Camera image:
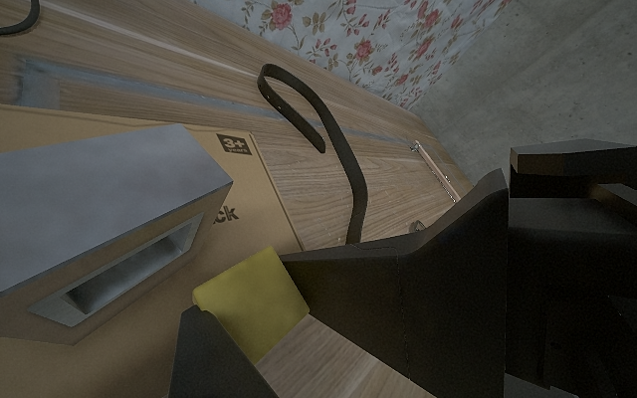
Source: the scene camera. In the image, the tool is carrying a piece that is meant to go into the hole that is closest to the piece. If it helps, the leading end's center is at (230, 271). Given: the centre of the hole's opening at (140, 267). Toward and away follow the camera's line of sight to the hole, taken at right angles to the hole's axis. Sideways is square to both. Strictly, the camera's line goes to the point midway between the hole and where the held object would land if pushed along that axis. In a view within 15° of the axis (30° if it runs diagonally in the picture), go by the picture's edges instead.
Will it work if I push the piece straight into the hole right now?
Not yet. Tilt the piece's rear end 13 deg right and 3 deg to the far side, pivoting on its leading end. Twist it 8 deg clockwise, as seen from its rear end. Move the piece 16 mm left and 4 mm to the near side. Then guide it straight in.
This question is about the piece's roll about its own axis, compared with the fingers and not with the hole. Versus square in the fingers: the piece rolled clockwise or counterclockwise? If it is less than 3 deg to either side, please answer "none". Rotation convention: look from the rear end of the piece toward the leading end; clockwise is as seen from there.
Counterclockwise
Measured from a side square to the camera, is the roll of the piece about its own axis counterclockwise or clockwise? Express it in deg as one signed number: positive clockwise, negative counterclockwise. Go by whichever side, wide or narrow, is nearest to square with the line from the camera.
11
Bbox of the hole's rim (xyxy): [58, 221, 192, 315]
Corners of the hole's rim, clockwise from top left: (58, 296), (192, 221), (182, 252), (86, 315)
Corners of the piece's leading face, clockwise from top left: (191, 289), (271, 243), (254, 261), (191, 299)
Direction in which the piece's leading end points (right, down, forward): [-0.55, -0.82, 0.16]
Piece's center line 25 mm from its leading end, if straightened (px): (279, 323)
